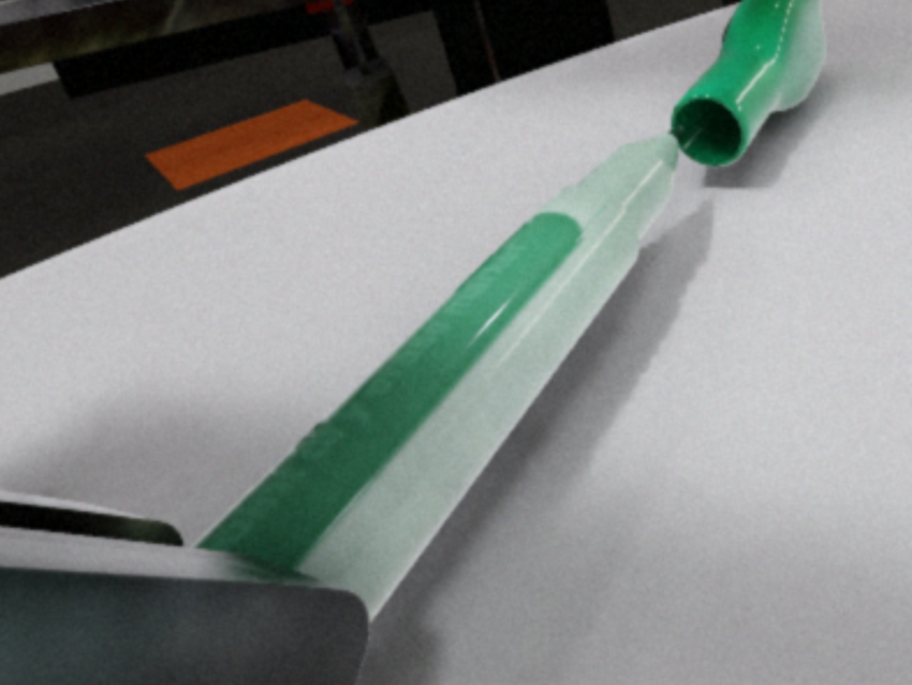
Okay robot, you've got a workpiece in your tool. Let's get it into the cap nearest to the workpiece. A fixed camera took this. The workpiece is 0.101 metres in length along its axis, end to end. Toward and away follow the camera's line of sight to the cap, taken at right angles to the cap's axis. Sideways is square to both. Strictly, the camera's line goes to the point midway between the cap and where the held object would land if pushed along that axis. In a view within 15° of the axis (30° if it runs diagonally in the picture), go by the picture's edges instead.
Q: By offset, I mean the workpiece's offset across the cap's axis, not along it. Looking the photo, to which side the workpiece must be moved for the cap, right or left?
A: Right
